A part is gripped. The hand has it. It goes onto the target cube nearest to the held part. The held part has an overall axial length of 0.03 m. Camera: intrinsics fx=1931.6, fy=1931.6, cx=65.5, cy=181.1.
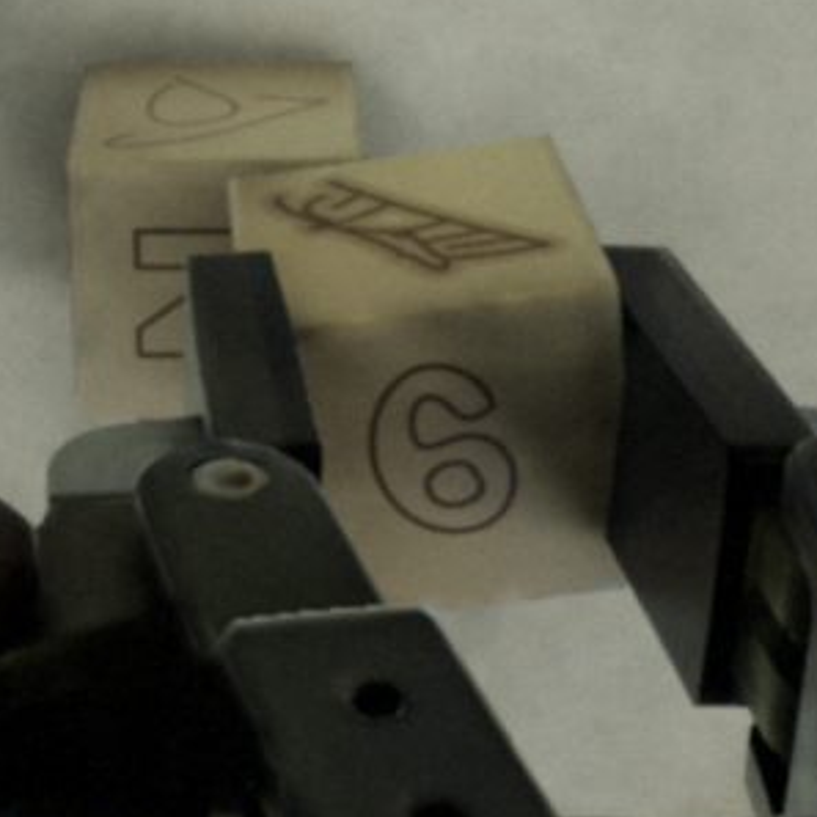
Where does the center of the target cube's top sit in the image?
(216, 294)

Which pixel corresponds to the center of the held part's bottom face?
(402, 294)

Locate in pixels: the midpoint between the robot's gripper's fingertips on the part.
(411, 348)

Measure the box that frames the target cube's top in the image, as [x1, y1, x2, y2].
[65, 157, 368, 423]

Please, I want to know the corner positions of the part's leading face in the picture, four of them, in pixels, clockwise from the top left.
(226, 178), (547, 130), (569, 404), (268, 444)

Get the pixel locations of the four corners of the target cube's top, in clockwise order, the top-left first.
(65, 159), (368, 157), (361, 423), (75, 421)

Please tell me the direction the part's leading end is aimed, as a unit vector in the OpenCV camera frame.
[0.04, -0.42, 0.91]

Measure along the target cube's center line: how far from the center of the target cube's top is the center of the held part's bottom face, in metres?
0.0089 m

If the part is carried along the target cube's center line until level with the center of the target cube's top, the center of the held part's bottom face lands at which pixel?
(394, 254)

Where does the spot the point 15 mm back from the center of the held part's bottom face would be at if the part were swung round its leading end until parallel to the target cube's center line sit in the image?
(415, 370)

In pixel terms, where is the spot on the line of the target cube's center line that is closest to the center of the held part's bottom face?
(216, 335)

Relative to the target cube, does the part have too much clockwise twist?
No.

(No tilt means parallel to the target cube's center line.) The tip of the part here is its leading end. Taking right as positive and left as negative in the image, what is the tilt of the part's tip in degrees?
-2°

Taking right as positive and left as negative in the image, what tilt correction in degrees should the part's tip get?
2°

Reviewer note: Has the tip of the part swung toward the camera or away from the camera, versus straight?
The tip has swung 2° toward the camera.

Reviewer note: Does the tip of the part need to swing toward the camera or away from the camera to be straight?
The tip needs to swing 2° away from the camera.

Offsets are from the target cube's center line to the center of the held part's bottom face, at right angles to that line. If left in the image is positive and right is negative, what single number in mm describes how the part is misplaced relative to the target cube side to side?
-18.0 mm

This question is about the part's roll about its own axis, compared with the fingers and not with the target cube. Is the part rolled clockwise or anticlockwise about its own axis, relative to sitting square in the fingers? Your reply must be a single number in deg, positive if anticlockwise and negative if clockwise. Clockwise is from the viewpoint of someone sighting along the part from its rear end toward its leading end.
10

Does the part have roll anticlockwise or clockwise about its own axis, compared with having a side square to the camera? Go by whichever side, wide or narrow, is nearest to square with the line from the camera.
clockwise

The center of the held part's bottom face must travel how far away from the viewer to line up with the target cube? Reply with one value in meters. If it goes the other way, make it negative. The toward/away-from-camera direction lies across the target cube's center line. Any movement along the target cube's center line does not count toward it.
0.0030

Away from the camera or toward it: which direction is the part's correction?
Away from the camera.
